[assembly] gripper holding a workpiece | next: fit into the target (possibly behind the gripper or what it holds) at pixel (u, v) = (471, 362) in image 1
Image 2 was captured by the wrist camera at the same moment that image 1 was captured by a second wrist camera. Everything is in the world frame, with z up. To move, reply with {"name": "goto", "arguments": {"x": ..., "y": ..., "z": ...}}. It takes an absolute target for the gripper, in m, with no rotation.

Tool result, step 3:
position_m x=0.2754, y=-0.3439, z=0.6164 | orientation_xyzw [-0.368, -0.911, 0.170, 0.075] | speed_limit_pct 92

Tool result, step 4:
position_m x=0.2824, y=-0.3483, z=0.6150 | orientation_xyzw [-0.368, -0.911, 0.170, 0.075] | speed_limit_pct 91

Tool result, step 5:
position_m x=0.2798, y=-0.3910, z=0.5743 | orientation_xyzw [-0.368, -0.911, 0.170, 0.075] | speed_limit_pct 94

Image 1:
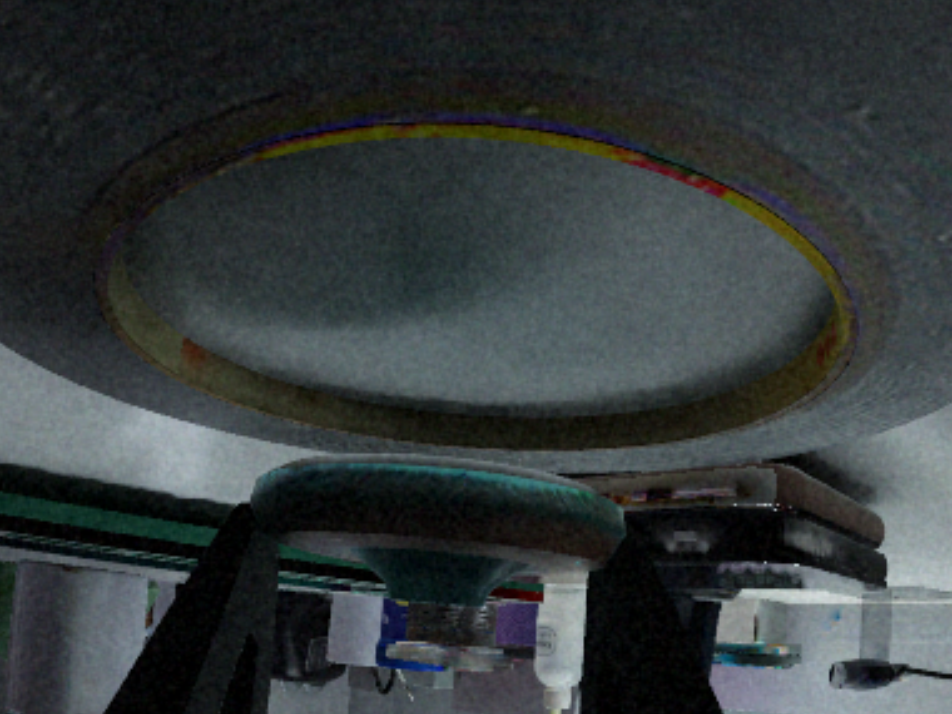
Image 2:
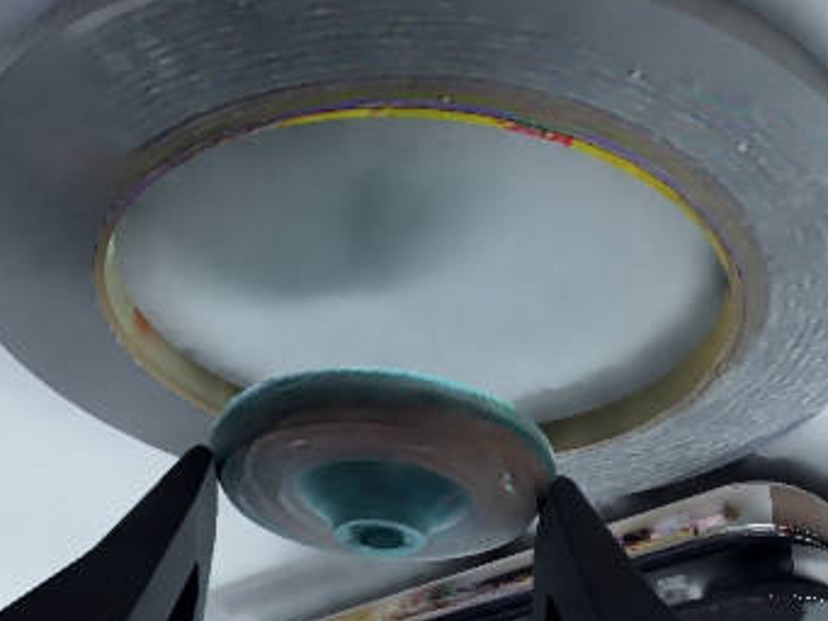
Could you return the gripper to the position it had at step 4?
{"name": "goto", "arguments": {"x": 0.2824, "y": -0.3483, "z": 0.6150}}

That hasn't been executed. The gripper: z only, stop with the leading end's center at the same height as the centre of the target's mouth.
{"name": "goto", "arguments": {"x": 0.2798, "y": -0.3910, "z": 0.5616}}

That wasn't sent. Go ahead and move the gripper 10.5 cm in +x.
{"name": "goto", "arguments": {"x": 0.3848, "y": -0.3910, "z": 0.5743}}
